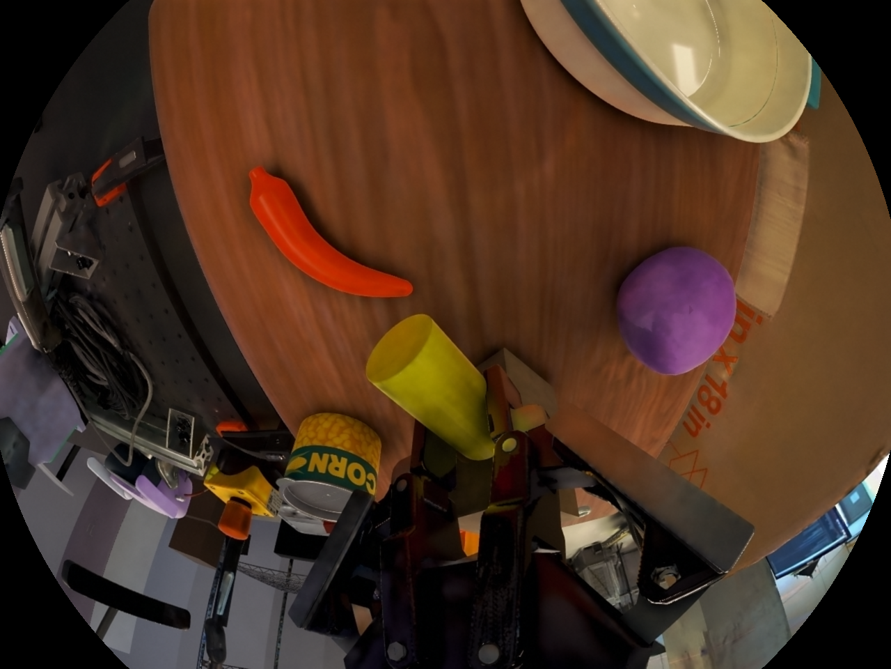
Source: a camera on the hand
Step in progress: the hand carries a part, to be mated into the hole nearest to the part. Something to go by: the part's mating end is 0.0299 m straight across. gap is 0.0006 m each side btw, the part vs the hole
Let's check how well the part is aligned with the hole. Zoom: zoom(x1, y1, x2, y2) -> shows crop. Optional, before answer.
zoom(270, 260, 580, 570)
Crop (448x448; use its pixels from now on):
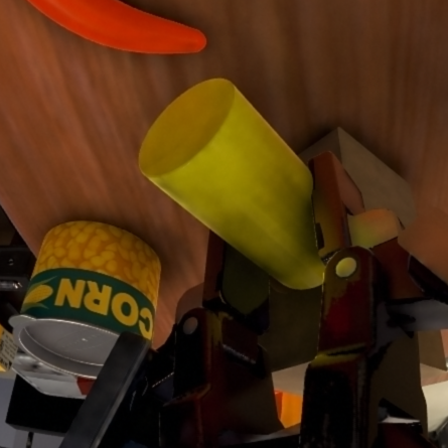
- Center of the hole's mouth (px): (297, 250)
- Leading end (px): (312, 245)
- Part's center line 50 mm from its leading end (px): (208, 149)
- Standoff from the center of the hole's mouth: 5.4 mm
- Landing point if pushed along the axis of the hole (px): (323, 252)
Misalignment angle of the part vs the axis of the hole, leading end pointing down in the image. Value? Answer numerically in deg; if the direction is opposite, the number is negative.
8
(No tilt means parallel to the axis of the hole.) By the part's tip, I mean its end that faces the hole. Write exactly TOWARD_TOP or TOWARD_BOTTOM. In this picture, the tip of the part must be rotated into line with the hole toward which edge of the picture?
TOWARD_TOP
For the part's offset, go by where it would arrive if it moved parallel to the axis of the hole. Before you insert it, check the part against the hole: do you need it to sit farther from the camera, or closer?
Farther
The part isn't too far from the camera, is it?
No, it isn't.
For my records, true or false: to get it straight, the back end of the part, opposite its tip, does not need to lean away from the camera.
False
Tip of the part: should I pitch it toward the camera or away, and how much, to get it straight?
Toward, 9°
